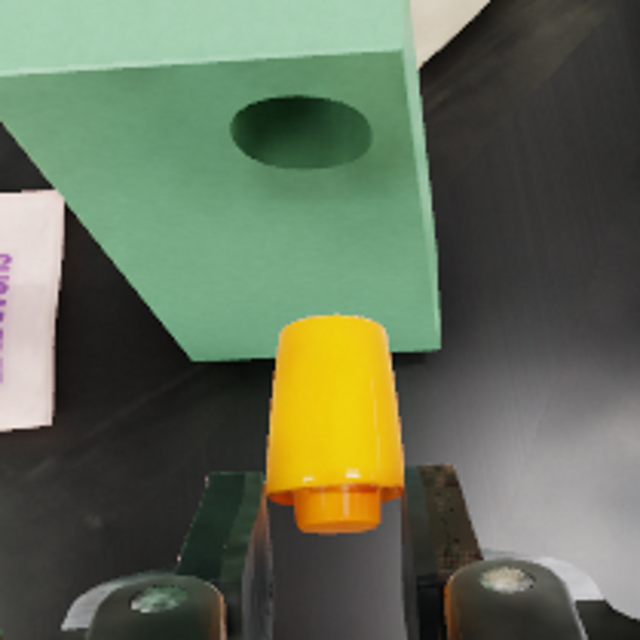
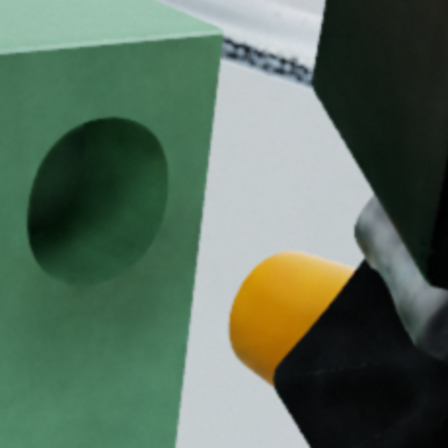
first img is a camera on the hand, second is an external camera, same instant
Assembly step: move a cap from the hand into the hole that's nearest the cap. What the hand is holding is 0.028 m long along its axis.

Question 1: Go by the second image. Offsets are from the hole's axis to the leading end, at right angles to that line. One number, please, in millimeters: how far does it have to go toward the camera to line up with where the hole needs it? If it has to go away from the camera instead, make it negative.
+5.5 mm

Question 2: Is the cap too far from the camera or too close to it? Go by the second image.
Too far from the camera, by 5.5 mm.

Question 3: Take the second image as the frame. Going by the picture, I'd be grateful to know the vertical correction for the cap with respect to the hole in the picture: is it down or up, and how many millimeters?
Up, 2.4 mm

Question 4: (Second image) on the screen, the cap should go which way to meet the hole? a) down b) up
b
